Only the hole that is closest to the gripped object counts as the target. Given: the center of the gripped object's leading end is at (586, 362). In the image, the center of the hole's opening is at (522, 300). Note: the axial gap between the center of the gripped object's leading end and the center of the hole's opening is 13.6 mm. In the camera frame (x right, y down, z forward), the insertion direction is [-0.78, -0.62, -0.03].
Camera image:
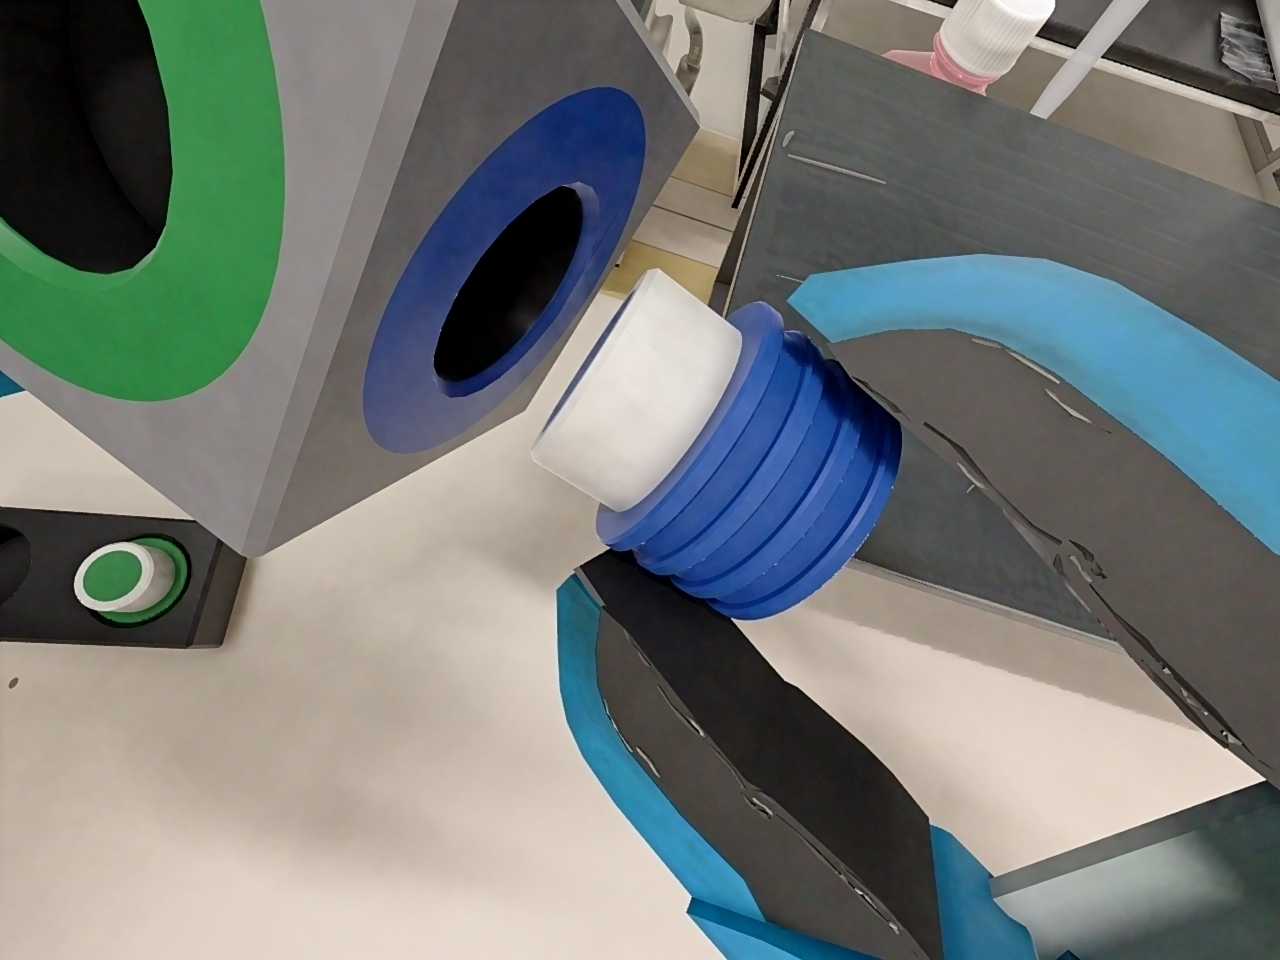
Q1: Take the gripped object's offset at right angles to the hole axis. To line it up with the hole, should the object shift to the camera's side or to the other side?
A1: the other side
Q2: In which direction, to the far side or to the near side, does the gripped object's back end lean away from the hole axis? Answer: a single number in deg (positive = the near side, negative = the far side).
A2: -13
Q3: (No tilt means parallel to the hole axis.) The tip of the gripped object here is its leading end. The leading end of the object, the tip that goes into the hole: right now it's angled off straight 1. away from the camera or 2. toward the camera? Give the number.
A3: 2
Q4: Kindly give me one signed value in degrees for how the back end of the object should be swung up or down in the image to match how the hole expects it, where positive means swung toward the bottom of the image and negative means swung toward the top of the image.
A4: +4°
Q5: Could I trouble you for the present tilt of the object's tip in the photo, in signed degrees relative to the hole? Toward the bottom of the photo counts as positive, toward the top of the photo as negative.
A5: +4°
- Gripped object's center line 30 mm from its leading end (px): (746, 472)
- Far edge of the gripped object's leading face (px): (583, 361)
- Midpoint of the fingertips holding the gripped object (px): (702, 438)
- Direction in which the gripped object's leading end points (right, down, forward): [-0.82, -0.52, -0.25]
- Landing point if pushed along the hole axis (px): (512, 302)
